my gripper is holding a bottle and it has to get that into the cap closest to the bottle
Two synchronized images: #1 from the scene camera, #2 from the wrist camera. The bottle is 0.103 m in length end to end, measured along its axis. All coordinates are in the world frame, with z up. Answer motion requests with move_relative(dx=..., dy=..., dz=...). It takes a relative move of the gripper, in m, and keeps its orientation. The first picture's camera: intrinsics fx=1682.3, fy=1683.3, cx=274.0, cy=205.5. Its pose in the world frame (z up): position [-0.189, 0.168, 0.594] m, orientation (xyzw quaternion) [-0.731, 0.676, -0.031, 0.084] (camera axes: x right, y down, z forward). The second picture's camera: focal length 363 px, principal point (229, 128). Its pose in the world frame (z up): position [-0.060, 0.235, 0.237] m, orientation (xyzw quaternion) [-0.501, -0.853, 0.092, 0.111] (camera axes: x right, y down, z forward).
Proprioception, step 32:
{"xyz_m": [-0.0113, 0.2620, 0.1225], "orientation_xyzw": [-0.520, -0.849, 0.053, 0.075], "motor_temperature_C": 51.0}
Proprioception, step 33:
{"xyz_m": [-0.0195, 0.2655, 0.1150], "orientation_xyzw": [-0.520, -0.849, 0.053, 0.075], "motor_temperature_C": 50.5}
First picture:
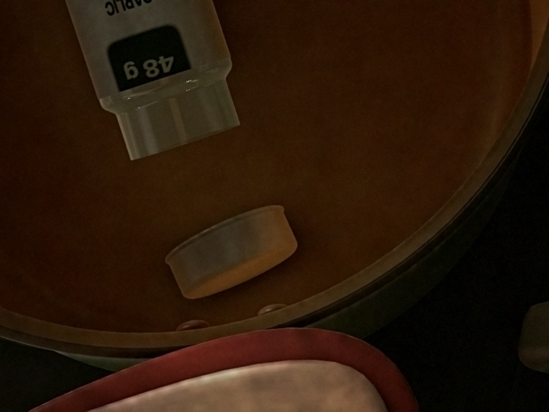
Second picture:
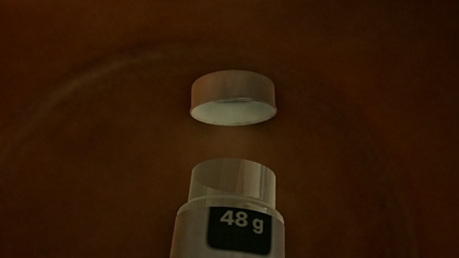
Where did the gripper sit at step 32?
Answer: [-0.0113, 0.2620, 0.1225]
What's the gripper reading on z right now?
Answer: 0.1150 m
